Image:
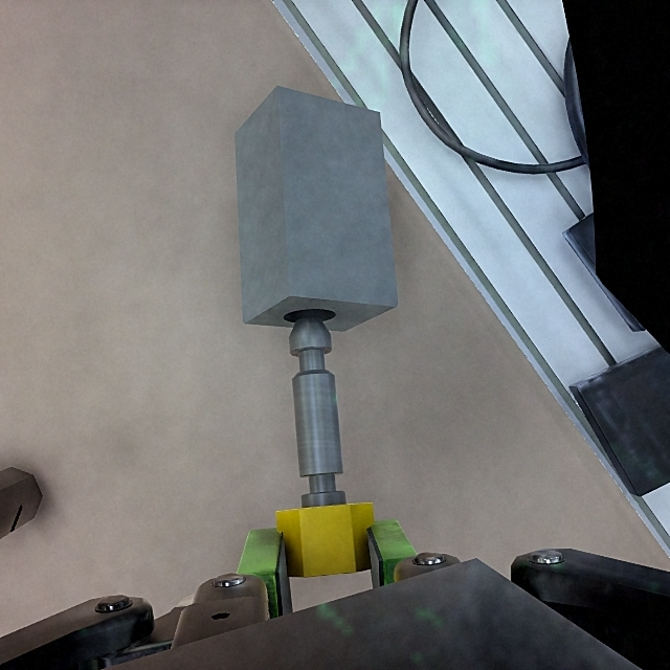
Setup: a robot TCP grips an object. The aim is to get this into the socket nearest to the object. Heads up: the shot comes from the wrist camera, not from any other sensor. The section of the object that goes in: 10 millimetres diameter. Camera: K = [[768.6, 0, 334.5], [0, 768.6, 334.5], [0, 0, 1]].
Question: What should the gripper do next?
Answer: Move the object 2 mm to the far side. Then push it straight in.
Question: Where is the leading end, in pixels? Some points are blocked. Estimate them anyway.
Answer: (308, 320)
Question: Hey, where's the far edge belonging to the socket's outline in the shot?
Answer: (310, 323)
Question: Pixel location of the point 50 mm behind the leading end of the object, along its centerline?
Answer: (326, 539)
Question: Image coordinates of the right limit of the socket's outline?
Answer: (336, 314)
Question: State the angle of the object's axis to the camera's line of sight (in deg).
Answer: 76°
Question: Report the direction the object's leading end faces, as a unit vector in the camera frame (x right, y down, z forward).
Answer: [-0.09, -0.97, 0.23]
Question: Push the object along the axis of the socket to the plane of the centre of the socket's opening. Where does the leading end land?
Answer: (307, 313)
